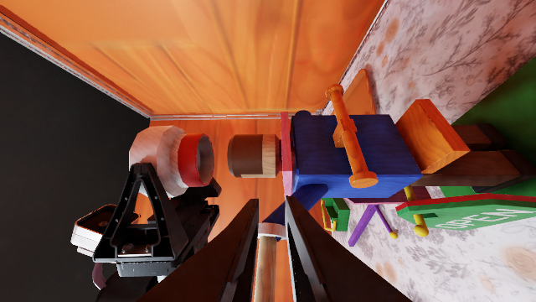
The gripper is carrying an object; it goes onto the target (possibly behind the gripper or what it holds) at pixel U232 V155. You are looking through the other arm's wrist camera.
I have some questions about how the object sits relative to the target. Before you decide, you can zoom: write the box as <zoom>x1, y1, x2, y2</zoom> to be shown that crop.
<zoom>120, 90, 250, 220</zoom>
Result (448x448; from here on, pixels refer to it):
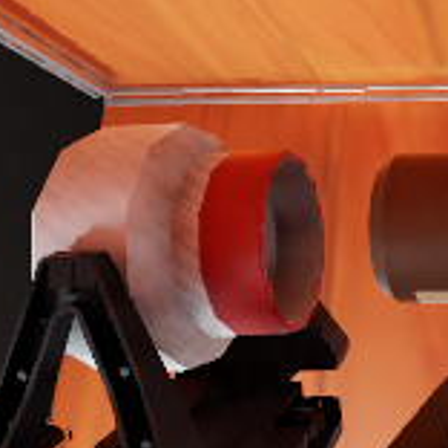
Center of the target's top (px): [385, 227]
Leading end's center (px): [296, 240]
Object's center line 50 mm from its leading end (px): [139, 248]
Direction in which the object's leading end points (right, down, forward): [1.00, -0.05, 0.01]
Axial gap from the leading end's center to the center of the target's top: 29.2 mm
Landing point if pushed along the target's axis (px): [387, 239]
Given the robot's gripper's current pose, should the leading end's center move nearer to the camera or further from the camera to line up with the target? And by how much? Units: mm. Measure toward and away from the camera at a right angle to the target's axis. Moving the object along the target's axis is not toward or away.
Can't tell exactly from this view: probably between 16.0 mm nearer and 1.0 mm nearer. I'd look again from closer, or from another side.
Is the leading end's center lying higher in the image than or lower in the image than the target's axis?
Lower
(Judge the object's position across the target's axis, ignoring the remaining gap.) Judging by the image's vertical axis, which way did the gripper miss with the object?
Down
